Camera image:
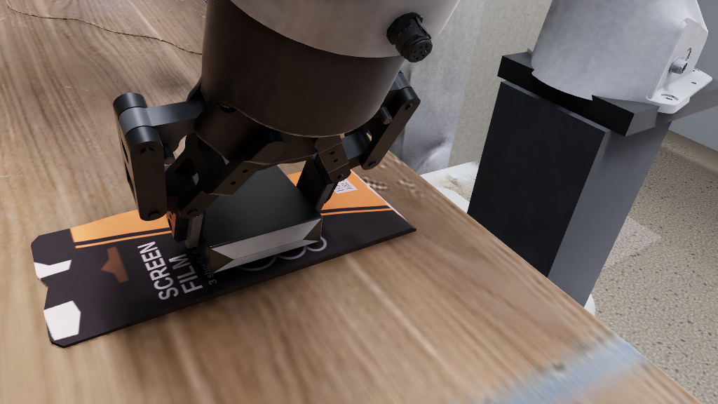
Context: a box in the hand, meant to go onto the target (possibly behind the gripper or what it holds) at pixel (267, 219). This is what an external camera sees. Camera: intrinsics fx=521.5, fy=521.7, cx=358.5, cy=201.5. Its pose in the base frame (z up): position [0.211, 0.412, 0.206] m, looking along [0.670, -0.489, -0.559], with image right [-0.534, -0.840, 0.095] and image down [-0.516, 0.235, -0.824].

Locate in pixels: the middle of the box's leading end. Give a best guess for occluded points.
[239, 215]
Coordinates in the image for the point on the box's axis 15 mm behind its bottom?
[239, 195]
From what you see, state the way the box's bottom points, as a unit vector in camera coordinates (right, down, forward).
[-0.11, 0.82, 0.57]
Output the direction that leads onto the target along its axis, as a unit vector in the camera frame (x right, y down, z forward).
[-0.10, 0.82, 0.56]
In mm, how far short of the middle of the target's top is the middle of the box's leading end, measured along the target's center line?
3.6 mm
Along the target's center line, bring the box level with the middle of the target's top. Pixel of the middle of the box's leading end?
[239, 219]
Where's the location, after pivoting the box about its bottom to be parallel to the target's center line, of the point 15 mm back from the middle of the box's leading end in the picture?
[239, 195]
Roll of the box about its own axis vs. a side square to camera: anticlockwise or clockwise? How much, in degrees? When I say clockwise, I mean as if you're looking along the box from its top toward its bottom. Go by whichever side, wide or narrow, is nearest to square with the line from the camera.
Anticlockwise, 21°
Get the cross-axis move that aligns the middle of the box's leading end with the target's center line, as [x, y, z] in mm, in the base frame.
[-6.5, -15.9, 0.0]
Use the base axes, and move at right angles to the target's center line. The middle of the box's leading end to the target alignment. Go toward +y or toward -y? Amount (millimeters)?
-y, 15.9 mm
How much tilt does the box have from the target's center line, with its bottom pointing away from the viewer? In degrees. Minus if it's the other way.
1
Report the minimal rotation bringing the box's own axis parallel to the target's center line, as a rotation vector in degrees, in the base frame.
[0, 1, 0]
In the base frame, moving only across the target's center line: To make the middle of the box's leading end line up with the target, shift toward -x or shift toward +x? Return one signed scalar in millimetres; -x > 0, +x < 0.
6.5
